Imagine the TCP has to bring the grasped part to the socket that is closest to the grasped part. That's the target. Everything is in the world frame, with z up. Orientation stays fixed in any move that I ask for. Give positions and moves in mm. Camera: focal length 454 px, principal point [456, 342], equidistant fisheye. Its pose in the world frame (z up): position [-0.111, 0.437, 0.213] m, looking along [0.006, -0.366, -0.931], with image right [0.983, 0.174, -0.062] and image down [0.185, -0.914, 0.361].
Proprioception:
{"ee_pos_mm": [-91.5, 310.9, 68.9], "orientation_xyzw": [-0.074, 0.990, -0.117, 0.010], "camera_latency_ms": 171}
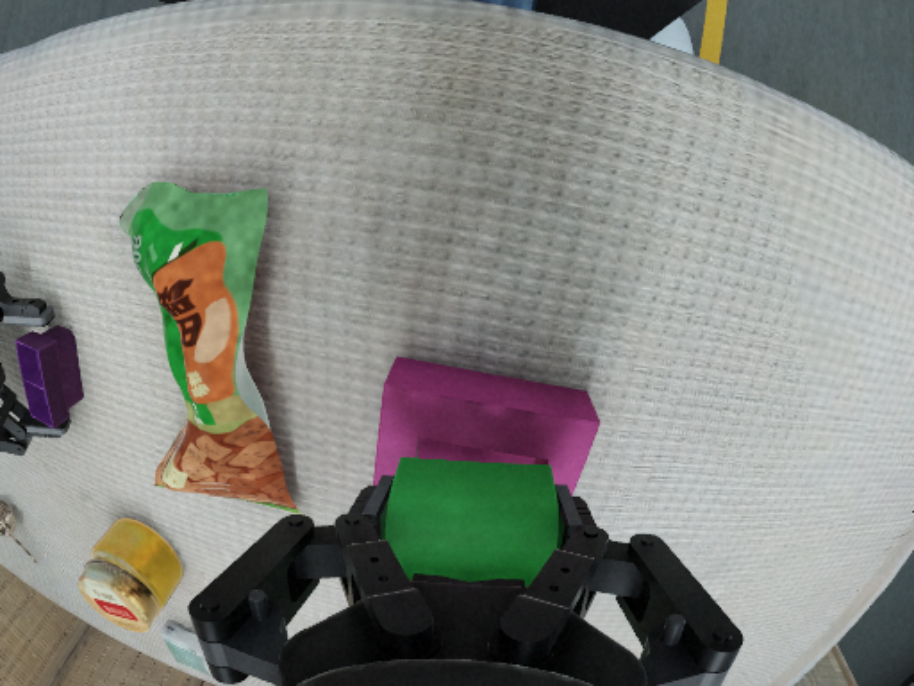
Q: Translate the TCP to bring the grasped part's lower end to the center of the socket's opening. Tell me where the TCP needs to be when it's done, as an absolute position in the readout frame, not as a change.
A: [-90.1, 297.2, 39.6]
